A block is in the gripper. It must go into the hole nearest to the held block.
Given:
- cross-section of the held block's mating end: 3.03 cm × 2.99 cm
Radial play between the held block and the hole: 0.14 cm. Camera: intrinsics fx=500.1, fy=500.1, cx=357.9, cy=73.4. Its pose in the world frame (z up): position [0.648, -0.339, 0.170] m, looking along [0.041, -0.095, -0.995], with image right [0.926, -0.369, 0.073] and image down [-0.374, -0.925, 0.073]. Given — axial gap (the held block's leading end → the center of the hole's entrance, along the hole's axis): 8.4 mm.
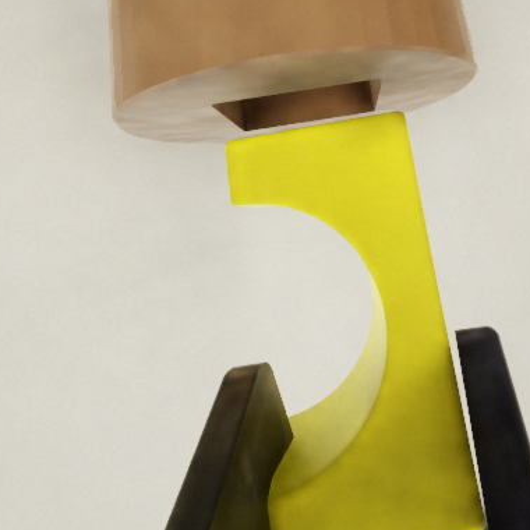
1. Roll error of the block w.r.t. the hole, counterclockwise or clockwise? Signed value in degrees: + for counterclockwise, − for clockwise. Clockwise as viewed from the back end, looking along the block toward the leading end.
-3
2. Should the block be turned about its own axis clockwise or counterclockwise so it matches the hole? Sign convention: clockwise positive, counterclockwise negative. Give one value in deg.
-3
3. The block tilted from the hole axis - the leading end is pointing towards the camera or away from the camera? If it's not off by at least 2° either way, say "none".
none
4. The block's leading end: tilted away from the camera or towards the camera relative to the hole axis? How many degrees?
towards, 1°
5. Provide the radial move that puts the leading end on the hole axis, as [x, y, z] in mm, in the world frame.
[-3.1, -3.6, -11.8]
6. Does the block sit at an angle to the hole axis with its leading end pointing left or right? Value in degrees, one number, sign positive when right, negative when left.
-1
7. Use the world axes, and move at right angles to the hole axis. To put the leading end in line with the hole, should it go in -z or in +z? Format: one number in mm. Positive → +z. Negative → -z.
-11.8
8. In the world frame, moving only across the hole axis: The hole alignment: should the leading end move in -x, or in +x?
-x
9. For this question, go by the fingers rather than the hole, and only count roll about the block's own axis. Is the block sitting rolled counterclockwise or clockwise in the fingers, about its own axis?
clockwise
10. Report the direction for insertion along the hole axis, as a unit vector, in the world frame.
[0.22, 0.92, -0.34]
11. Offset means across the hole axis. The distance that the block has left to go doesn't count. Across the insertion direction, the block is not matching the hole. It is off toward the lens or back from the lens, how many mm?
Toward the lens, 12.6 mm.
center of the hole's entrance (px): (304, 108)
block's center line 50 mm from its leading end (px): (364, 433)
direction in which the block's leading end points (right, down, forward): [-0.18, -0.95, 0.24]
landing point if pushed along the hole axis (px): (310, 94)
